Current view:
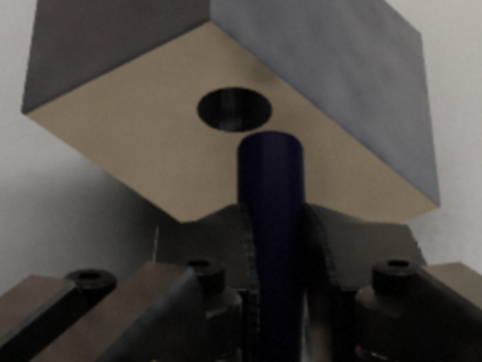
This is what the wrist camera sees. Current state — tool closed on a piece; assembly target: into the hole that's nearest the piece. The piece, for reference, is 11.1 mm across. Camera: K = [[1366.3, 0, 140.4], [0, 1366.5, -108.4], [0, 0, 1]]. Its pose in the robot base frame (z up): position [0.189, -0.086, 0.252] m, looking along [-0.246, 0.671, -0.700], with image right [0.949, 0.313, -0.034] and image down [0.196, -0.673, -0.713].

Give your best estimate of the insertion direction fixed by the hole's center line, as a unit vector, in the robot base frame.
[-0.26, 0.97, 0.00]
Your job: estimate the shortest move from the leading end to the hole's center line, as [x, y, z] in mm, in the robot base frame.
[-5.8, -1.5, -3.9]
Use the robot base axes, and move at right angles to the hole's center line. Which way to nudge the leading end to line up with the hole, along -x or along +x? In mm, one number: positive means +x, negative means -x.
-5.8
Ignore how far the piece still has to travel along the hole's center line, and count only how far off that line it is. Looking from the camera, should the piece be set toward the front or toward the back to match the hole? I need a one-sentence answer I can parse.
It should be set toward the back.
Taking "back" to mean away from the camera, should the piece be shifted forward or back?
back
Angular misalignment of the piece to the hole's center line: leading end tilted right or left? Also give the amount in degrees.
0.4 degrees left
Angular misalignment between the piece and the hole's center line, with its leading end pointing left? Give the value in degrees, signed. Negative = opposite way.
0.4
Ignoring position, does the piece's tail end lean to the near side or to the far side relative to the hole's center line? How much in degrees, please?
8.7 degrees to the far side
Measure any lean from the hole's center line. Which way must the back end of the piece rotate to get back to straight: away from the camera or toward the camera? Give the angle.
Toward the camera, 8.7°
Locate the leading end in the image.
(270, 144)
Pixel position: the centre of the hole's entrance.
(234, 110)
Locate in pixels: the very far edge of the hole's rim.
(234, 132)
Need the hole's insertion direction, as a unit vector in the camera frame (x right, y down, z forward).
[0.06, -0.70, 0.71]
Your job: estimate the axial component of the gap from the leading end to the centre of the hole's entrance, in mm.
9.7
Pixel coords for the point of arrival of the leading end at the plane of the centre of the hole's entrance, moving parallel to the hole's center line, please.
(269, 97)
